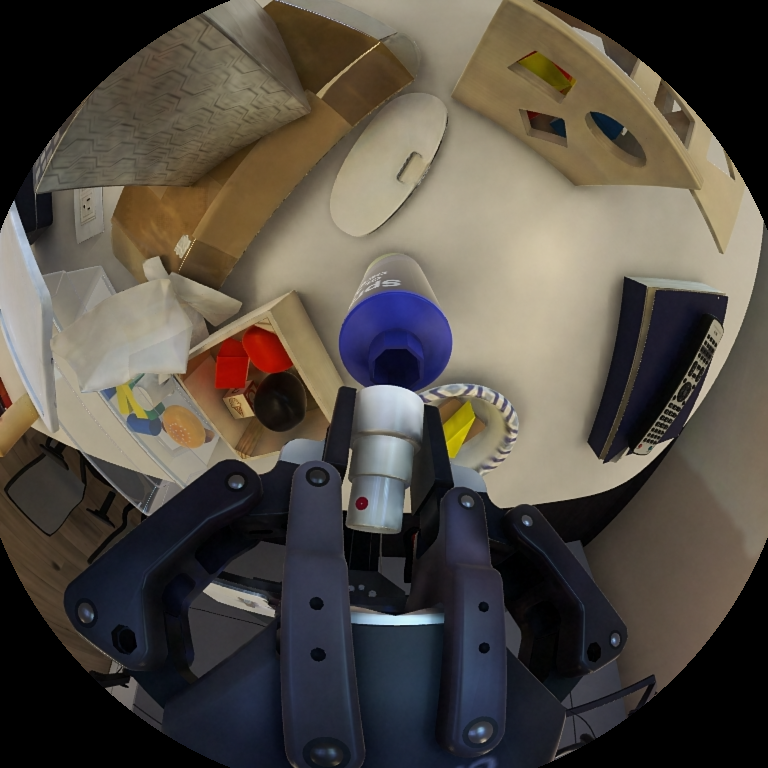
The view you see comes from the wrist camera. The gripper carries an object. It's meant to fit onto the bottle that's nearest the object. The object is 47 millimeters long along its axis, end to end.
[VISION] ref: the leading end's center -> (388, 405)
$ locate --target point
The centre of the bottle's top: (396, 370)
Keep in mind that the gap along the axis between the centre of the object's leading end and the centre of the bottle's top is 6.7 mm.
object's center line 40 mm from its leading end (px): (376, 510)
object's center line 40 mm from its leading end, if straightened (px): (386, 491)
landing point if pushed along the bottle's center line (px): (388, 395)
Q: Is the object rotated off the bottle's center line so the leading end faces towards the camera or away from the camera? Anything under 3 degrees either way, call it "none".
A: towards
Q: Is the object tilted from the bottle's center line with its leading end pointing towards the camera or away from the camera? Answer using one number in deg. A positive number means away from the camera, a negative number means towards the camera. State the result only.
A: -22
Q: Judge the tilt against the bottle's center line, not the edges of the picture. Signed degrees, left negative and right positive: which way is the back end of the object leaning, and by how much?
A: -5°
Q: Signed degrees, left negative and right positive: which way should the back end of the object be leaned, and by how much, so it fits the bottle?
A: +5°
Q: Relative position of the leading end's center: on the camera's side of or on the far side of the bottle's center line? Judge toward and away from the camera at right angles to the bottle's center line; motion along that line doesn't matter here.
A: far side
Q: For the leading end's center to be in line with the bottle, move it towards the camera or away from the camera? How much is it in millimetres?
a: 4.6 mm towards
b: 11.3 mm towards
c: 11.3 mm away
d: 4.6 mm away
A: b
